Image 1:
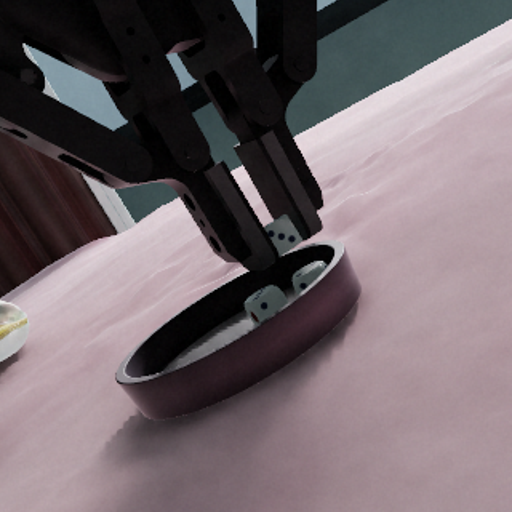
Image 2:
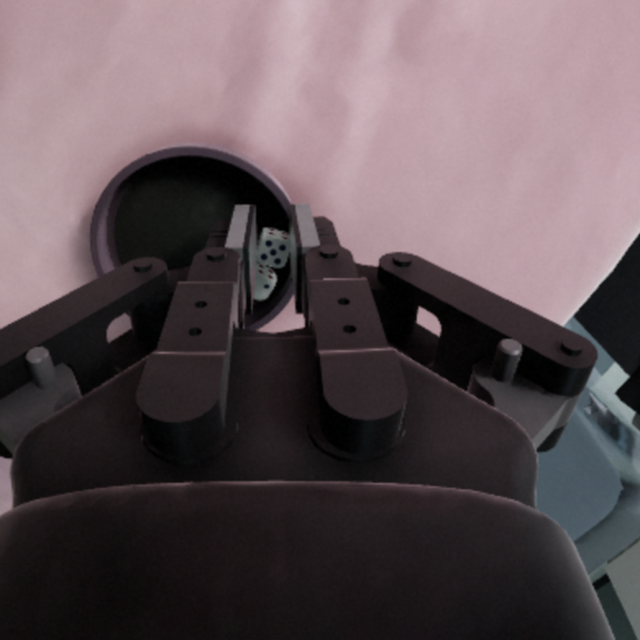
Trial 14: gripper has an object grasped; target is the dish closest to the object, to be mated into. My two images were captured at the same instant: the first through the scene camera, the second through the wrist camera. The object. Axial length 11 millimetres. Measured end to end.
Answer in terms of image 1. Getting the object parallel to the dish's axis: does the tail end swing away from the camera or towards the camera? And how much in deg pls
Towards, 7 degrees
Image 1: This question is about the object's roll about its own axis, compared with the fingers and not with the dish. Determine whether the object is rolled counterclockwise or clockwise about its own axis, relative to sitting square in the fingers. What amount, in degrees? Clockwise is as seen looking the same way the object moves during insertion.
Clockwise, 20 degrees
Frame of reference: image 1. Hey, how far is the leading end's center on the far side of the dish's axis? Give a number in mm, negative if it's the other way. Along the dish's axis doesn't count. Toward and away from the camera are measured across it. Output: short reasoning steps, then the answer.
Image 1: leading end at (289, 249), dish at (228, 307)
Image 2: leading end at (273, 242), dish at (193, 255)
Let g be the gap along the axis, d the offset away from image 1's camera, and s the offset to the right in image 1
s ≈ 26.8 mm
In image 1 it looks 6.3 mm out along the axis: 0.98 g + 0.21 d - 0.01 s = 6.3
In image 2 it looks -13.3 mm out along the axis: 0.46 g - 0.88 d - 0.07 s = -13.3
Solving: g = 3.5 mm, d = 14.8 mm
Answer: 14.8
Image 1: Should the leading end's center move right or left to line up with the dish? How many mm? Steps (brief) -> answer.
Leading end at (289, 249), dish at (228, 307)
Gap along the axis ≈ 3.6 mm
Pushed straight in, it lands at (294, 258)
Its miss has a component of 82.0 px right
Scale that way ≈ 3.06 px/mm
Offset = 82.0 / 3.06 = 26.8 mm
Answer: Left, 26.8 mm
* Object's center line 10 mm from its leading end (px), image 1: (273, 223)
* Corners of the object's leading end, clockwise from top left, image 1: (275, 256), (302, 239), (303, 241), (276, 259)
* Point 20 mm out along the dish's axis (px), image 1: (196, 254)
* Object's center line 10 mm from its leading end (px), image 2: (273, 251)
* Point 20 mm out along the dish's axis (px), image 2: (184, 280)
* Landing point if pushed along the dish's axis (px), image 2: (273, 238)
